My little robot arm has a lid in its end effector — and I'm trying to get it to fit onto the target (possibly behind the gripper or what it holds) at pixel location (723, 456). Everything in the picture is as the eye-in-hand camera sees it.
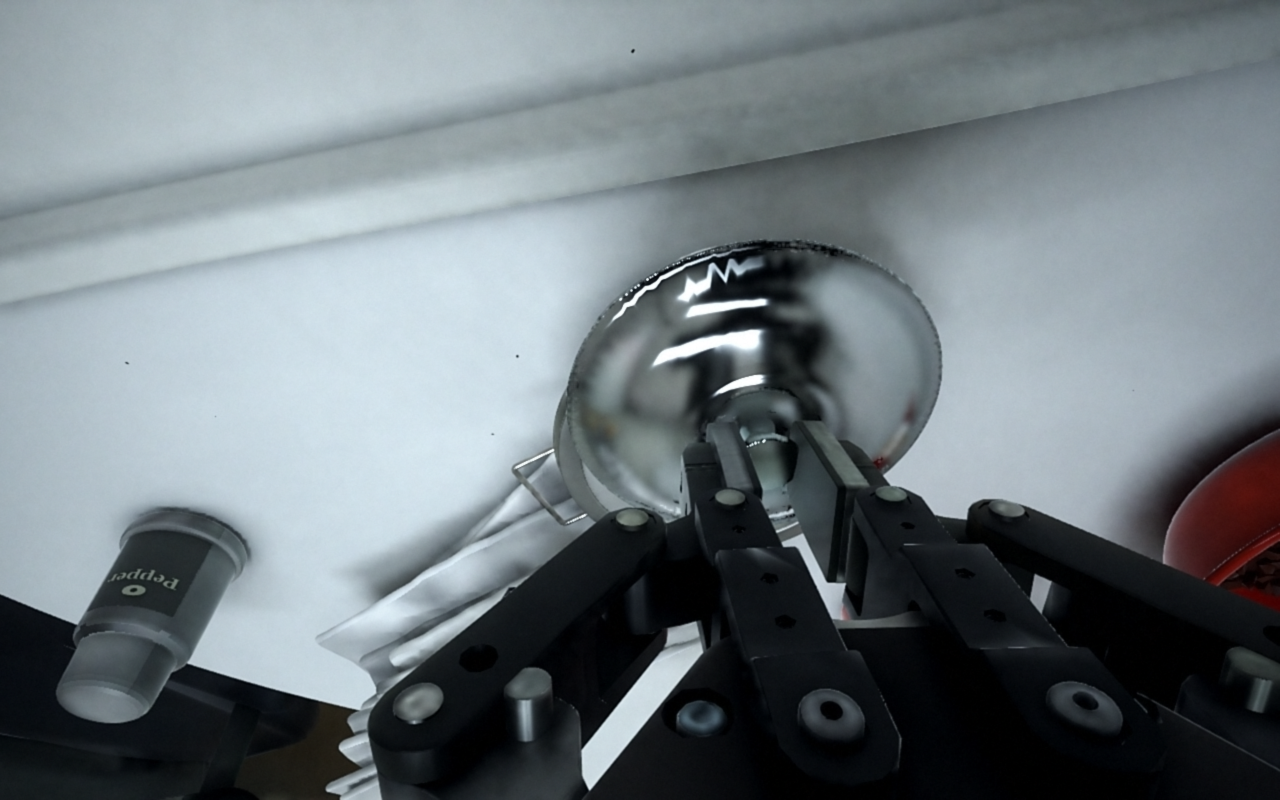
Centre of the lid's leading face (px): (752, 407)
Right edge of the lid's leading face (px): (941, 367)
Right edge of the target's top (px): (891, 422)
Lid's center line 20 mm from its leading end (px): (765, 461)
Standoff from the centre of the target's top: 10.6 mm
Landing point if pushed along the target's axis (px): (745, 381)
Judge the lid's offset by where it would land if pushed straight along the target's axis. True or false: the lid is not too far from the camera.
True
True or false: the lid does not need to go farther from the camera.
False
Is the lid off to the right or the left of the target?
It's off to the right.
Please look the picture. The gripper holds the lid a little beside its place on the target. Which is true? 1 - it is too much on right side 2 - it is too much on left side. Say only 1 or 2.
1
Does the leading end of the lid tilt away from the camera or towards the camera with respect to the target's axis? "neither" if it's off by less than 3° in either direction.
neither
